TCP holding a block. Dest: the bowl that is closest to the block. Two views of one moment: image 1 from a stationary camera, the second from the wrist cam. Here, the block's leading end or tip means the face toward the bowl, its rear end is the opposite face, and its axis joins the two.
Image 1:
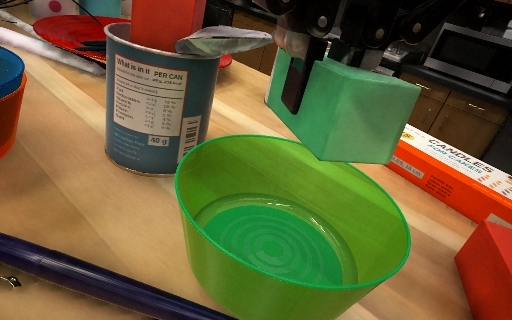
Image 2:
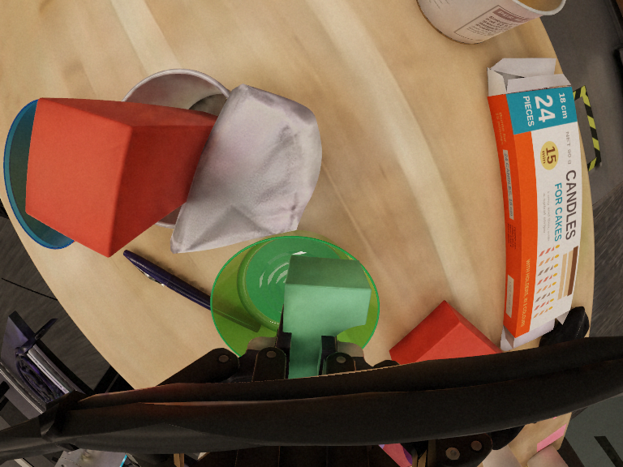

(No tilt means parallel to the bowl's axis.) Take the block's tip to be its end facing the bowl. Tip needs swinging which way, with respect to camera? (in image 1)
Away from the camera.
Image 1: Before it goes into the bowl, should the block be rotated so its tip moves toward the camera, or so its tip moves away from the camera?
It should be rotated so its tip moves away from the camera.
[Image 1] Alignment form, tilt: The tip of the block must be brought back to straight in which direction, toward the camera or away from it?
The tip must be brought back 2.9° away from the camera.
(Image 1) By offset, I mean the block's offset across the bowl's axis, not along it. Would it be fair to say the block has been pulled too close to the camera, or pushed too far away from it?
pushed
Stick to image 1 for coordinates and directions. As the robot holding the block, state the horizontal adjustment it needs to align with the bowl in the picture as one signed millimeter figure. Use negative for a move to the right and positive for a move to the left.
+2.0 mm
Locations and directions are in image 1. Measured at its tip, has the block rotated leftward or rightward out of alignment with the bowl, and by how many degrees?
Rightward, 2.8°
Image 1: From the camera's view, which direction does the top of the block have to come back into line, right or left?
Right
